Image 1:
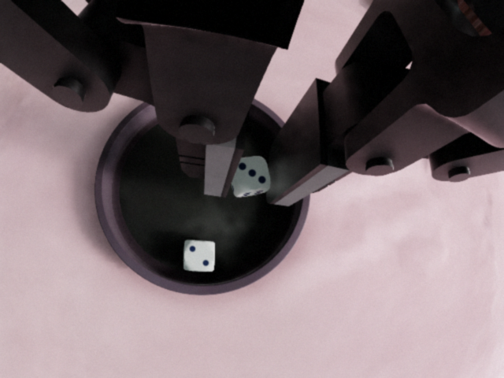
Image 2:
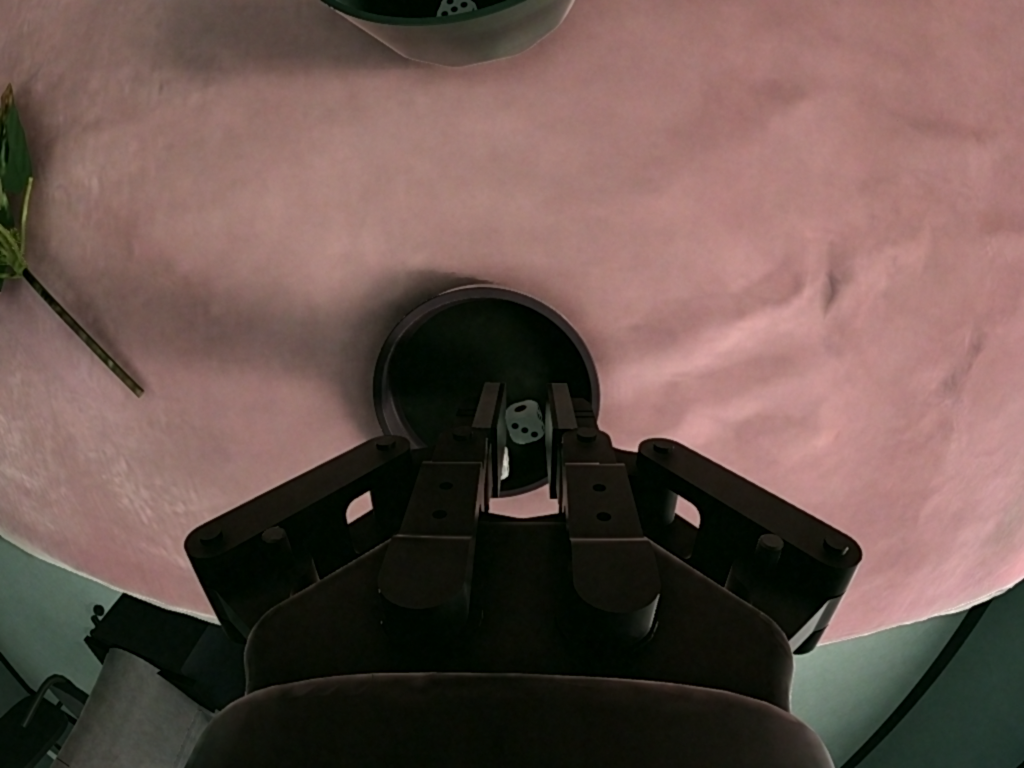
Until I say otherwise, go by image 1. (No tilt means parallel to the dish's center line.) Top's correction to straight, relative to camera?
4.8° away from the camera.
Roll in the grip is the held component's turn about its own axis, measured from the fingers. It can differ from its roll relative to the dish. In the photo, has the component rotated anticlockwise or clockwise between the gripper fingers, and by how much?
It has rotated 17.6° anticlockwise between the fingers.
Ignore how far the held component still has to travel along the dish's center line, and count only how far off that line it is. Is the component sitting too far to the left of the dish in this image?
No
